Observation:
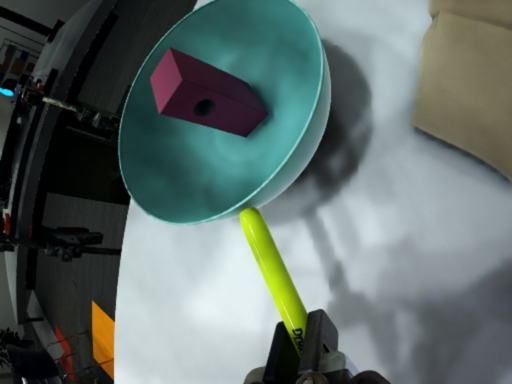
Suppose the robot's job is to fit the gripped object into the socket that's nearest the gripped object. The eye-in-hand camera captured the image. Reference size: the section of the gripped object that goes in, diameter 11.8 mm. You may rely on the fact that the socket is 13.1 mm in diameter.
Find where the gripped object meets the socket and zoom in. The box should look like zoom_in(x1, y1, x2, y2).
zoom_in(140, 10, 420, 290)
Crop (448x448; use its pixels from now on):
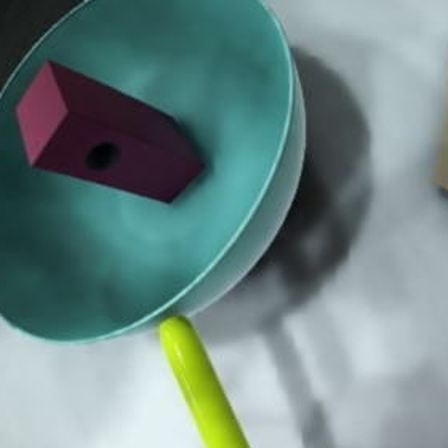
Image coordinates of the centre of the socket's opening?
(102, 156)
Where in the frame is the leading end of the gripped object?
(171, 319)
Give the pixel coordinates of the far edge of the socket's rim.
(107, 166)
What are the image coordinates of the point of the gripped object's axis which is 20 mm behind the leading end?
(198, 379)
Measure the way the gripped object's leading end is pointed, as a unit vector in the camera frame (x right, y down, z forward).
[-0.40, -0.87, 0.27]
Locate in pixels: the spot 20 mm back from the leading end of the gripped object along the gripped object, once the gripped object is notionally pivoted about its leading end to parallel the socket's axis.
(198, 378)
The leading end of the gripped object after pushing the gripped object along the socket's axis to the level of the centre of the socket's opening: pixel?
(98, 157)
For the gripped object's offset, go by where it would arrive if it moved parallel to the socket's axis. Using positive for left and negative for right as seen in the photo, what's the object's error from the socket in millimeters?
+1.7 mm
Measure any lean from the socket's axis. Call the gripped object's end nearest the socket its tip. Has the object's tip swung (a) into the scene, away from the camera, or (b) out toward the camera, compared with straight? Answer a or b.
b
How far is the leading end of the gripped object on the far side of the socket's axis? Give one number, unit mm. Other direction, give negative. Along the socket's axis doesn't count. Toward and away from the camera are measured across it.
-0.6
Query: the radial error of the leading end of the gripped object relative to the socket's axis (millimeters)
1.8
